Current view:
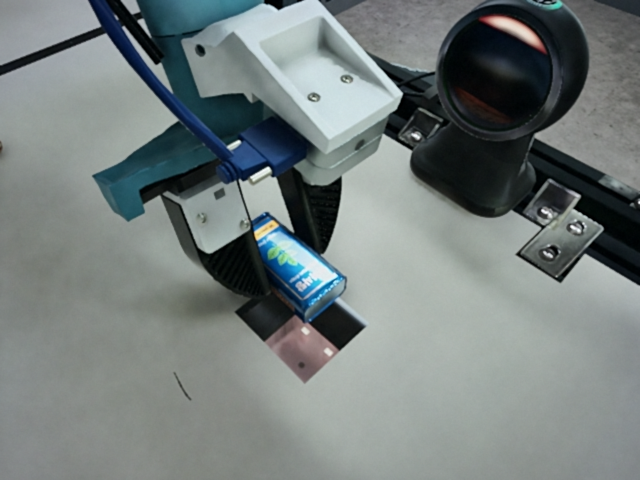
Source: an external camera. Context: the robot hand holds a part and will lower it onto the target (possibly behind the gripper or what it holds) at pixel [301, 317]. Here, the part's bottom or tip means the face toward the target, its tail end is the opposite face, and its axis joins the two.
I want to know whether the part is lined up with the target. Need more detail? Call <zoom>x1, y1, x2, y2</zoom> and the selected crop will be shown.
<zoom>120, 80, 420, 380</zoom>
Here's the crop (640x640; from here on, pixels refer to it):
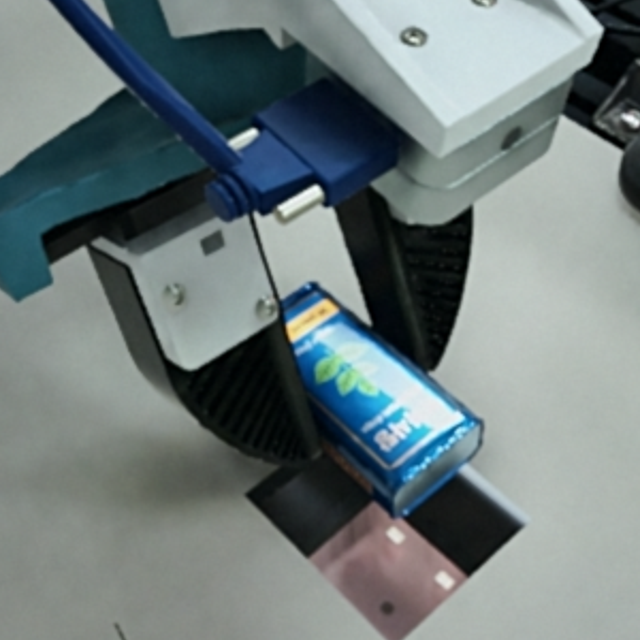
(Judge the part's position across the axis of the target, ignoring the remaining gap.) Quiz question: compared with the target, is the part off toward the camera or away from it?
Away from it
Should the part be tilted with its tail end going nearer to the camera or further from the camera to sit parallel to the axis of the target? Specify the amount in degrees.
0°
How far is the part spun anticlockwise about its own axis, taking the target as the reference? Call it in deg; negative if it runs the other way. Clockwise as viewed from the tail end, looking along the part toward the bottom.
0
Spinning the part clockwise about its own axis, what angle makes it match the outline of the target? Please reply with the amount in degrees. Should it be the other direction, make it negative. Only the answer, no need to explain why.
0
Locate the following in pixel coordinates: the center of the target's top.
[387, 507]
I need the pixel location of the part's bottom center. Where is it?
[353, 411]
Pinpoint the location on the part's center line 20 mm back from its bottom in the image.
[352, 375]
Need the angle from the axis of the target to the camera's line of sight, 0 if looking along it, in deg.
29°
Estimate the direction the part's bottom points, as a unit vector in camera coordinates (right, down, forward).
[-0.03, 0.62, 0.78]
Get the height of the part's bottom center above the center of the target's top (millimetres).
13 mm
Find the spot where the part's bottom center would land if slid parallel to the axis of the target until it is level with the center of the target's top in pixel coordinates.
[354, 433]
